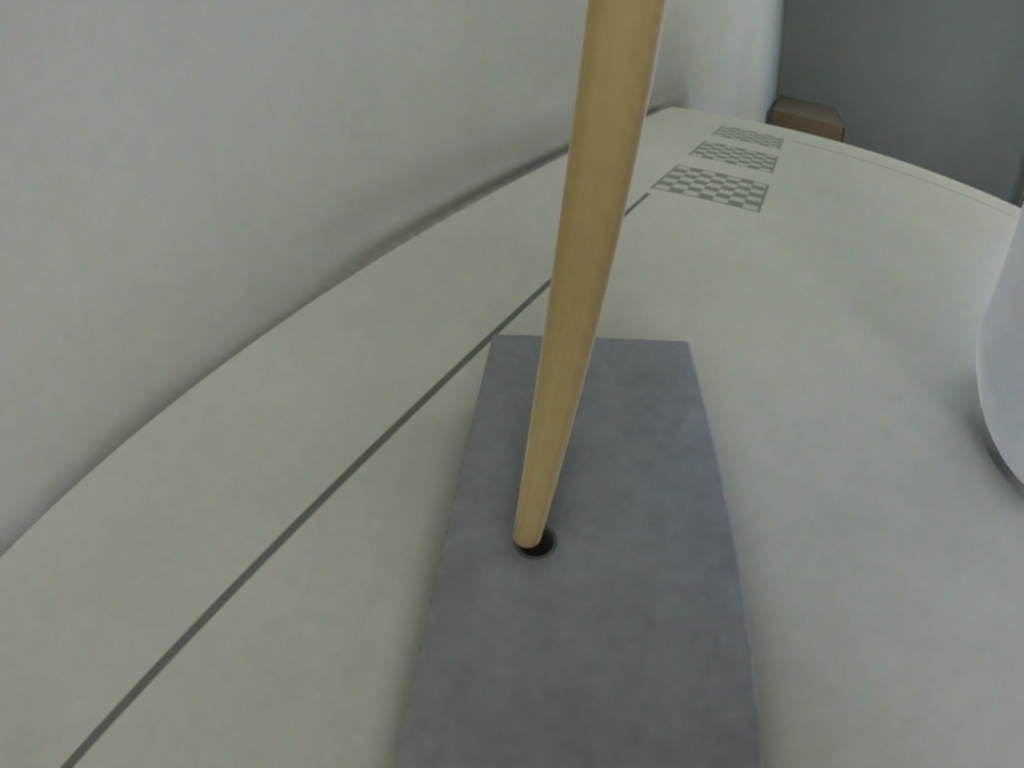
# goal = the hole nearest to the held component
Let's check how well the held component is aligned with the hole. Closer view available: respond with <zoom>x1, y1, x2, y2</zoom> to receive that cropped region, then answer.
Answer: <zoom>440, 440, 580, 580</zoom>
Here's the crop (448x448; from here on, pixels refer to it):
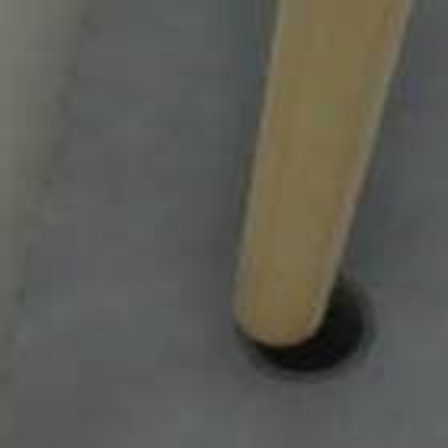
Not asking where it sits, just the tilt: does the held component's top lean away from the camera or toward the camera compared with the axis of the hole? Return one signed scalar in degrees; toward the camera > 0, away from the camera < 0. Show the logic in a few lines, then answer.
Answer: If it were straight, the held component would be seen about 33° from end-on
It's seen about 25° from end-on
Its top leans 33 - 25 = 8° toward the camera, so its leading end points away from the camera
Answer: 8
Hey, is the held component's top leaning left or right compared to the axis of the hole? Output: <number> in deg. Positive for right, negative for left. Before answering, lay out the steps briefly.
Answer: Leading end at (277, 309)
20 mm back along its center line: (318, 126)
If it were straight, that would be at (269, 75)
The difference has a component of 47.4 px right
At about 21.87 px/mm, that's 47.4 / 21.87 = 2.2 mm
Its top leans asin(2.2 / 20) = 6° that way, so its leading end points left
Answer: 6
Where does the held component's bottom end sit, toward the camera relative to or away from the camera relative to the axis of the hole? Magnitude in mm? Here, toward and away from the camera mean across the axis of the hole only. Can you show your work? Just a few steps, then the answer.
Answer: Leading end at (277, 309), hole at (306, 324)
Gap along the axis ≈ 2.1 mm
Pushed straight in, it lands at (278, 330)
Its miss has a component of 5.5 px toward the camera
Scale that way ≈ 14.72 px/mm
Offset = 5.5 / 14.72 = 0.4 mm
Answer: toward, 0.4 mm
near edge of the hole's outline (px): (307, 373)
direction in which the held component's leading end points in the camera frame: [-0.07, 0.66, 0.74]
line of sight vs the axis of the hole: 32°
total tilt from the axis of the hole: 10°
